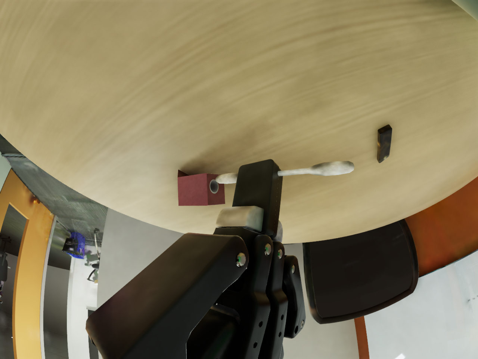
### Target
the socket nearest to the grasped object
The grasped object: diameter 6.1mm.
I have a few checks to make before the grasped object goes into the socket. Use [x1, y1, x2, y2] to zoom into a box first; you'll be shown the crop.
[170, 130, 270, 230]
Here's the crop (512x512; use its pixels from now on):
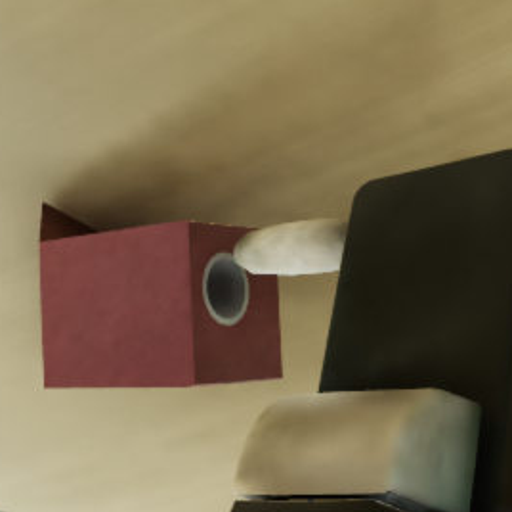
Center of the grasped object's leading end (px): (240, 253)
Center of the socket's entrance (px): (226, 288)
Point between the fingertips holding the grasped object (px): (464, 193)
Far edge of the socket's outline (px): (245, 286)
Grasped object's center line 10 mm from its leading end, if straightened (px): (305, 246)
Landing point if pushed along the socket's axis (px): (210, 257)
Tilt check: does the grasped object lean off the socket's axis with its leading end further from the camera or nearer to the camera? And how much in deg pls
Further, 6 degrees
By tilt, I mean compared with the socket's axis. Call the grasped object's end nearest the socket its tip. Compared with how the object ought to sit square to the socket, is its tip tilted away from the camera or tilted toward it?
Away from the camera
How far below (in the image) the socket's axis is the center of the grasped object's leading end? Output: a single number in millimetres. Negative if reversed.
-4.2
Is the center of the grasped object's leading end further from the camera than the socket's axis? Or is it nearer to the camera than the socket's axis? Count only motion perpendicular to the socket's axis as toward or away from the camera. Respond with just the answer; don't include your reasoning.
Nearer
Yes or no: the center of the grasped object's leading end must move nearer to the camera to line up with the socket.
No
